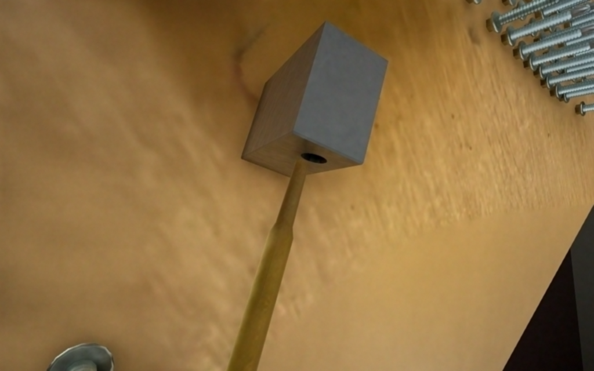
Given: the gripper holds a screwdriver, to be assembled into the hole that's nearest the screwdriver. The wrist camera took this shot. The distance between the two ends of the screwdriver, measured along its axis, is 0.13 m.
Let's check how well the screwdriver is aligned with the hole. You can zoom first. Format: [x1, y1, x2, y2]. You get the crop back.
[240, 120, 400, 280]
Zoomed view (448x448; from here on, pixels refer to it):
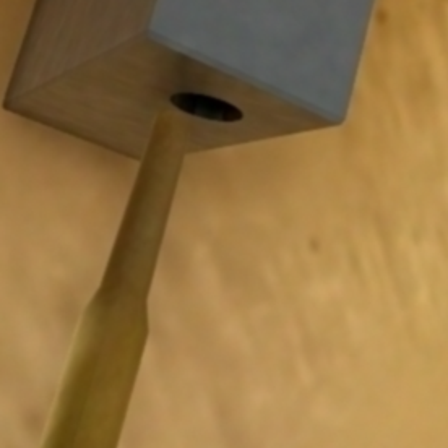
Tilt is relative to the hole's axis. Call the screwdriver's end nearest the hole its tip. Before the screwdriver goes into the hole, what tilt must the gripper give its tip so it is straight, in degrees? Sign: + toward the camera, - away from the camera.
+5°
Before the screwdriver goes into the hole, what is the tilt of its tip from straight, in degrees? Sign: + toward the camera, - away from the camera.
-5°
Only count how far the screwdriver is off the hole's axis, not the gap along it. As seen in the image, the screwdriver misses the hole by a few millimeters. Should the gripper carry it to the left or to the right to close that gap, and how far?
To the right, 3 mm
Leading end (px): x=174, y=118
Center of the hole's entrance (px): x=206, y=107
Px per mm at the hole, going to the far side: 3.1
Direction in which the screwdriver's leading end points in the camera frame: [0.27, -0.92, 0.27]
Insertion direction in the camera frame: [0.27, -0.94, 0.19]
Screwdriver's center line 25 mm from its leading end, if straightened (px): x=98, y=386
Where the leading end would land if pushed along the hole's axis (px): x=179, y=100
